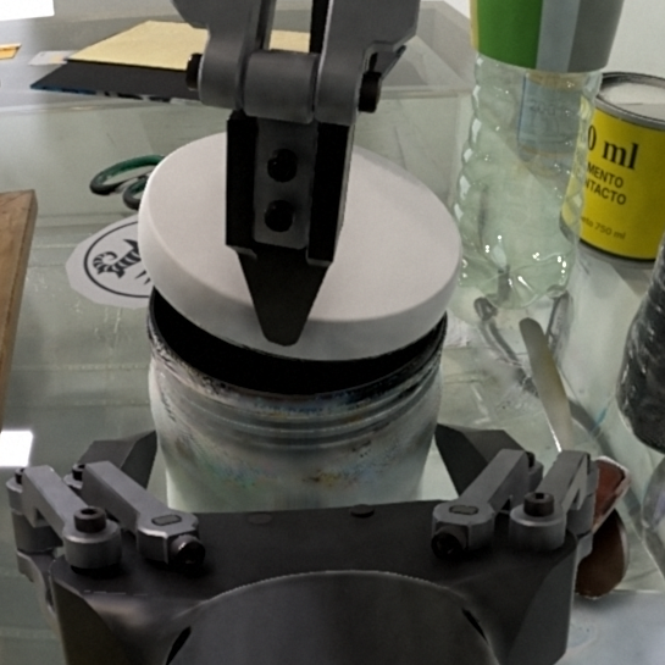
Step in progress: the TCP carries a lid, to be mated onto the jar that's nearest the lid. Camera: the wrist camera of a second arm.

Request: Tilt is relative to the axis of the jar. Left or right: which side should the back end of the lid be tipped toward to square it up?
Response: Left
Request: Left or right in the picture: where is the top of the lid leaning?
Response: Right
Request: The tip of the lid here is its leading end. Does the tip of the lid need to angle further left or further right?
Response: Further right
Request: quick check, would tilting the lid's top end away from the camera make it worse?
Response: no
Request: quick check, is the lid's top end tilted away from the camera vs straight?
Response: no
